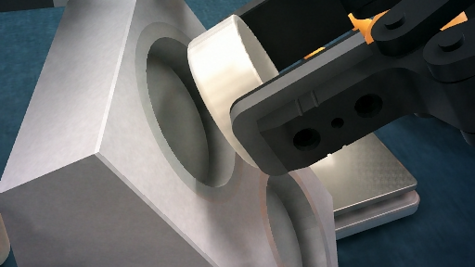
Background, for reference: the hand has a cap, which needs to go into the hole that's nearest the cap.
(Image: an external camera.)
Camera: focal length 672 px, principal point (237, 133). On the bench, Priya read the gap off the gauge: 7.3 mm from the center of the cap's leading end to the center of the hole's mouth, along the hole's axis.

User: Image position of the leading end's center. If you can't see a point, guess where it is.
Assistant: (224, 106)
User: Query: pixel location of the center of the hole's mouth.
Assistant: (194, 111)
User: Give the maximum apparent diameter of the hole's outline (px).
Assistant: 160
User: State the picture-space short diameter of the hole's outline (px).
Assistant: 69
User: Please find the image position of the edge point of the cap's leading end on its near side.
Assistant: (207, 112)
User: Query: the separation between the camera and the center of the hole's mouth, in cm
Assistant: 18.7 cm
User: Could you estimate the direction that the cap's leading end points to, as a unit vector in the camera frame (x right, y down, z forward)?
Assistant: [-0.85, 0.47, 0.22]
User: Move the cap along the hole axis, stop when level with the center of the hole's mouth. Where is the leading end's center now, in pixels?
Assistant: (201, 115)
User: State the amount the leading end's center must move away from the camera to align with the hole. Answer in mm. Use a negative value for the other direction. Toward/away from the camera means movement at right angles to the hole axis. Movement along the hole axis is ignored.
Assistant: -3
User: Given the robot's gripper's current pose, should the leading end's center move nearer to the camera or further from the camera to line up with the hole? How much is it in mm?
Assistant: 3 mm nearer
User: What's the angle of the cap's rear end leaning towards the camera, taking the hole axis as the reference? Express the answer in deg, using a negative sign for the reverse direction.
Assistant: -10
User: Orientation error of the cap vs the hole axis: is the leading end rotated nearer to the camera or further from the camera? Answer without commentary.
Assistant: nearer
